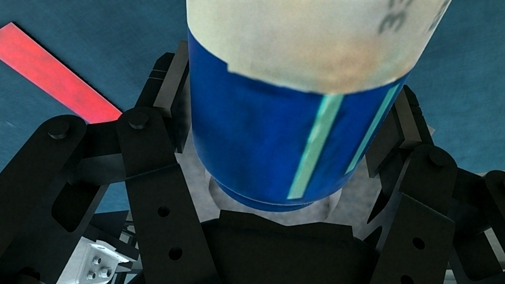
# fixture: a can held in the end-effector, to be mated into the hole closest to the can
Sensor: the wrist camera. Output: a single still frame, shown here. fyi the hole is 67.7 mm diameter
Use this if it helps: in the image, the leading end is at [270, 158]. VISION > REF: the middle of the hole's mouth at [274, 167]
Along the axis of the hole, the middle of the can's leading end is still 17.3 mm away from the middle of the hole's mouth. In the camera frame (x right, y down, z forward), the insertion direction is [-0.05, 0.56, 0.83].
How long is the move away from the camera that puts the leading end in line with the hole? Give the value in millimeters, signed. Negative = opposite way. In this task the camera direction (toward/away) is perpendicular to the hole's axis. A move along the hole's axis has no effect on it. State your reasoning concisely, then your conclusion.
Leading end at [270, 158], hole at [274, 167]
Gap along the axis ≈ 17.3 mm
Pushed straight in, it lands at [266, 176]
Its miss has a component of 10.2 px closer to the camera
Scale that way ≈ 1.79 px/mm
Offset = 10.2 / 1.79 = 5.7 mm
Answer: 5.7
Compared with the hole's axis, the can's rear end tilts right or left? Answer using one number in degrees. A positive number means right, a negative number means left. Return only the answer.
1
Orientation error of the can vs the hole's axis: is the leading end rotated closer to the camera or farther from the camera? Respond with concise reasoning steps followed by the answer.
If it were straight, the can would be seen about 32° from end-on
It's seen about 43° from end-on
Its rear end leans 43 - 32 = 11° farther from the camera, so its leading end points closer to the camera
Answer: Closer
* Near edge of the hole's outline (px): [259, 234]
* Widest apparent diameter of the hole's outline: 139 px
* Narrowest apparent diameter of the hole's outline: 120 px
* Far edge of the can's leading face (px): [279, 119]
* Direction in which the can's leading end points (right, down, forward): [-0.11, 0.70, 0.71]
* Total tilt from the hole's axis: 11°
